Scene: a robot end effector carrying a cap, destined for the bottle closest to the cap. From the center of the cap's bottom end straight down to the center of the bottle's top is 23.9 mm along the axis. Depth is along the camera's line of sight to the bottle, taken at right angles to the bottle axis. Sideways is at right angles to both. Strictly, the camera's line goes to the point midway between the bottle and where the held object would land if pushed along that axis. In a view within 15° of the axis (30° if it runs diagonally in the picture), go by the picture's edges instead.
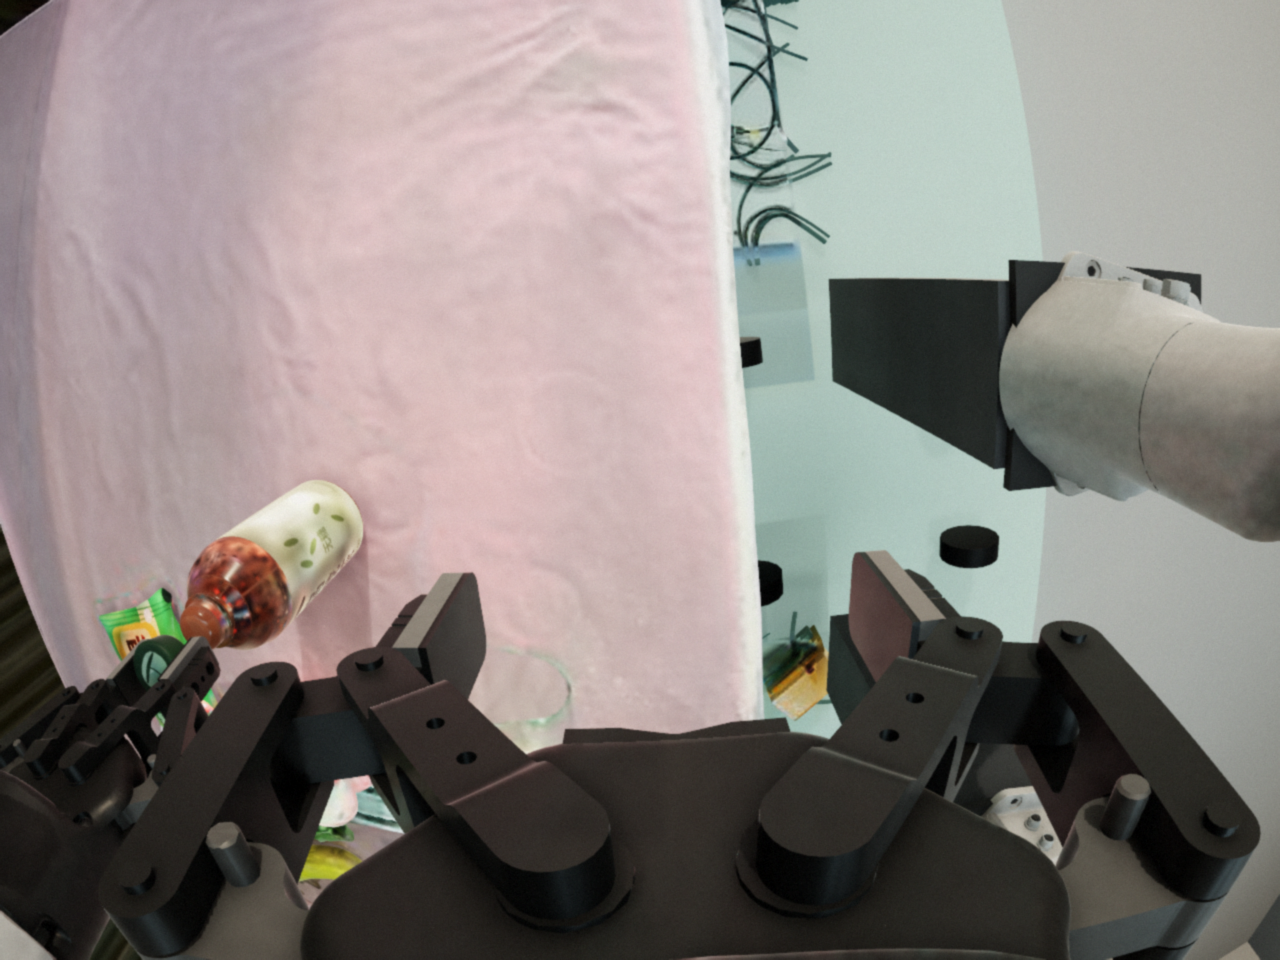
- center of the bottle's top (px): [194, 633]
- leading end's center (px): [173, 663]
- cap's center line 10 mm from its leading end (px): [161, 668]
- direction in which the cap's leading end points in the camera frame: [0.00, -0.03, 1.00]
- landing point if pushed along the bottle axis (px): [198, 640]
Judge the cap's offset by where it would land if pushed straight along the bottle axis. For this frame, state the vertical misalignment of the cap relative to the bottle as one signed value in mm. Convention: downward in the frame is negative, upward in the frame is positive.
-3.9 mm
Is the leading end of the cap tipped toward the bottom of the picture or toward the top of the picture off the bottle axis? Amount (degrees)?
12 deg down
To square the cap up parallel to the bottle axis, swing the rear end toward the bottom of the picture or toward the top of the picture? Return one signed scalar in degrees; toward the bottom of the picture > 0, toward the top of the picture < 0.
12
